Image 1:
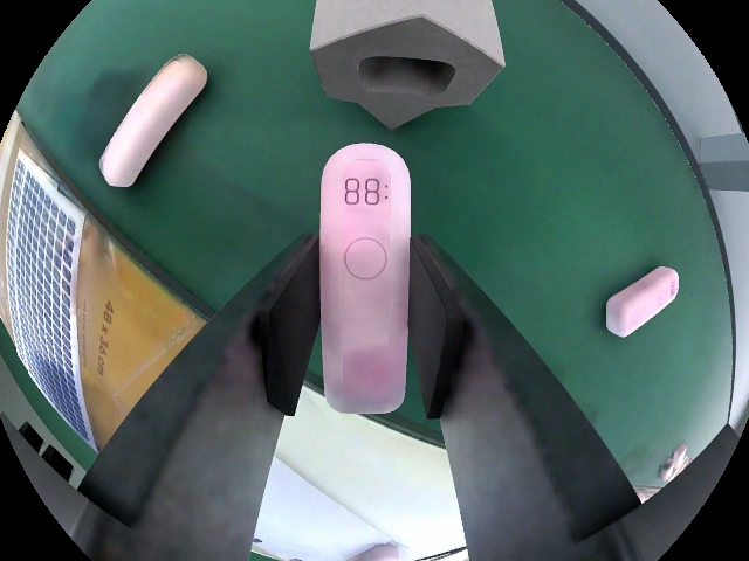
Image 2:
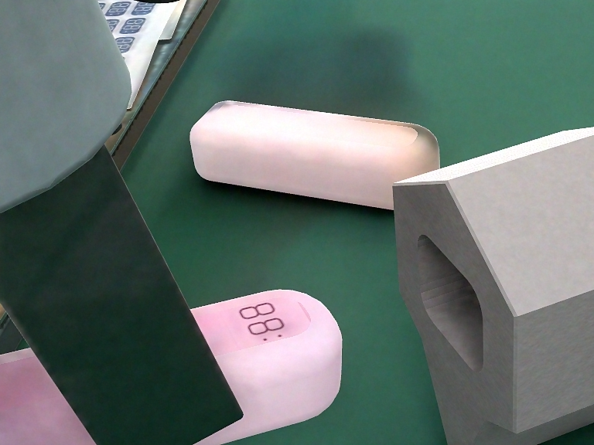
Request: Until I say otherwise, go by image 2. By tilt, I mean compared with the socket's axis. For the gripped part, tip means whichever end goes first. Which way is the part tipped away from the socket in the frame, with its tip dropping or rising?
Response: dropping

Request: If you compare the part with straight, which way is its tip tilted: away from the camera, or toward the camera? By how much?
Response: Away from the camera, 4 degrees

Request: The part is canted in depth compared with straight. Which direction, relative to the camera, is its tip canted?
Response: Away from the camera

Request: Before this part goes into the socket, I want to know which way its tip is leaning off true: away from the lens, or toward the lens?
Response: Away from the lens

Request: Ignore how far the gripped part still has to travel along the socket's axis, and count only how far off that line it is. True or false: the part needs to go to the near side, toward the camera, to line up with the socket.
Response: True

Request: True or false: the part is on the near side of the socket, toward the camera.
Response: False
